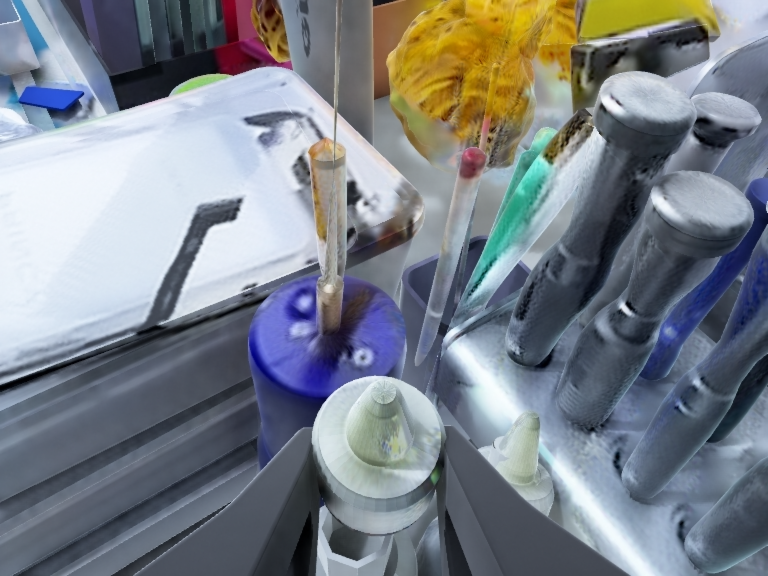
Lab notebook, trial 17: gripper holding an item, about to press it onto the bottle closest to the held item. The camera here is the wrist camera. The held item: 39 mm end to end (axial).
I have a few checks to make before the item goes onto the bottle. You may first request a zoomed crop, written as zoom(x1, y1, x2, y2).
zoom(190, 176, 590, 576)
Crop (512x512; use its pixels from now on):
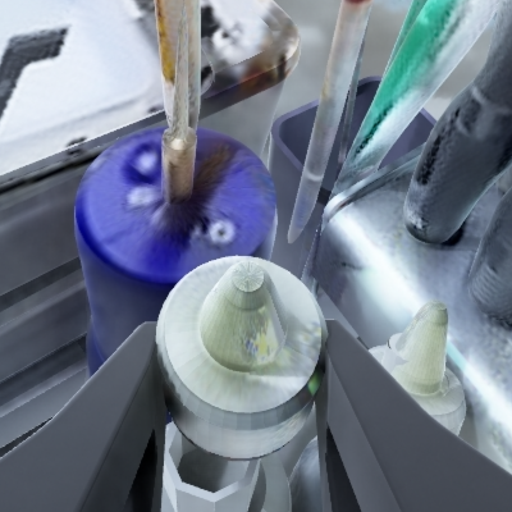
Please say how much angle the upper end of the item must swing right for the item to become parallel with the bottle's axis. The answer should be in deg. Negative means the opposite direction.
+1.1
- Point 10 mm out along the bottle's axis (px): [211, 427]
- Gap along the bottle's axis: 30.4 mm
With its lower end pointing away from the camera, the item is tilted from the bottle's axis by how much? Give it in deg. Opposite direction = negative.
+6.8
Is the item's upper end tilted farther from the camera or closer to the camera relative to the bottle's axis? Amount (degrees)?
6.8 degrees closer
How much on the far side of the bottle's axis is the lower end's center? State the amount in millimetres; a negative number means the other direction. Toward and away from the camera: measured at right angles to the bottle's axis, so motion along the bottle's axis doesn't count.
-0.8
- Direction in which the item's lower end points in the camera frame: [-0.02, 0.55, 0.83]
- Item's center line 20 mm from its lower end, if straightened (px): [242, 317]
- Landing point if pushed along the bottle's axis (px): [231, 454]
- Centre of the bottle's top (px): [211, 448]
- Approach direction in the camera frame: [-0.04, 0.65, 0.76]
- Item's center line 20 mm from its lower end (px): [239, 334]
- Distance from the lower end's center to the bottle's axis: 3.8 mm
